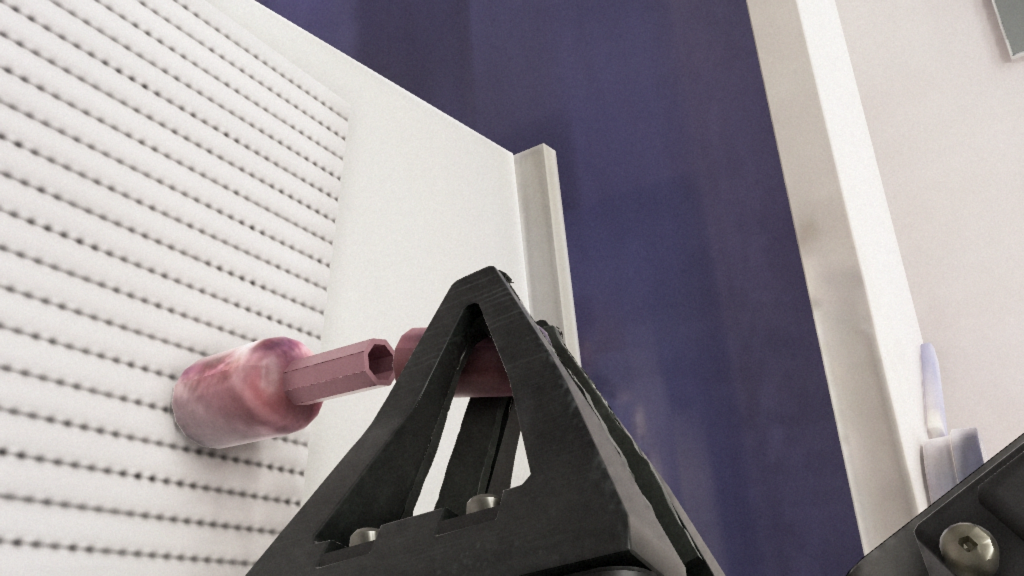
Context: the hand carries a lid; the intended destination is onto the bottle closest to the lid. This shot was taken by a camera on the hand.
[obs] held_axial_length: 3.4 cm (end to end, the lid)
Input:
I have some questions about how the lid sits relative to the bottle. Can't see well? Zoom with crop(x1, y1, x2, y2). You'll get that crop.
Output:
crop(280, 260, 550, 530)
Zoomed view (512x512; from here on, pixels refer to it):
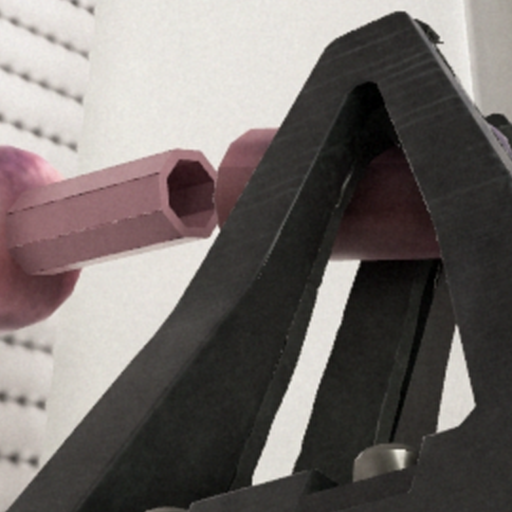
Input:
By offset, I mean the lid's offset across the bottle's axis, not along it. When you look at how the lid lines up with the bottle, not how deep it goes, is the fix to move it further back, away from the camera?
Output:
Yes
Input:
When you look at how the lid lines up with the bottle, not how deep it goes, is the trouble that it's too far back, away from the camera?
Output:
No
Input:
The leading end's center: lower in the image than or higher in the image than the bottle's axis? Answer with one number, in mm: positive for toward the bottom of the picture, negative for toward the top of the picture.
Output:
+2.1
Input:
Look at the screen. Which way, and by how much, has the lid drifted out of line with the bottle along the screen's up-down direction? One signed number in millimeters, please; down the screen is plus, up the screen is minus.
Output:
+2.1 mm
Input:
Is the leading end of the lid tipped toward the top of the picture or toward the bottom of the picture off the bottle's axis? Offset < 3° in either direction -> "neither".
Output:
up
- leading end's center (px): [254, 195]
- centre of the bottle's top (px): [192, 193]
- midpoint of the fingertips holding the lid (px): [422, 94]
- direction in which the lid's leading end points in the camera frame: [-0.84, 0.07, 0.54]
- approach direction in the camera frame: [-0.82, 0.24, 0.52]
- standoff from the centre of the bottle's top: 13.5 mm
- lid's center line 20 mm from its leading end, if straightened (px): [385, 162]
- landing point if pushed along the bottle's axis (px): [175, 214]
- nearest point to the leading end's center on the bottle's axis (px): [270, 172]
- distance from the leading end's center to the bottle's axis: 4.5 mm
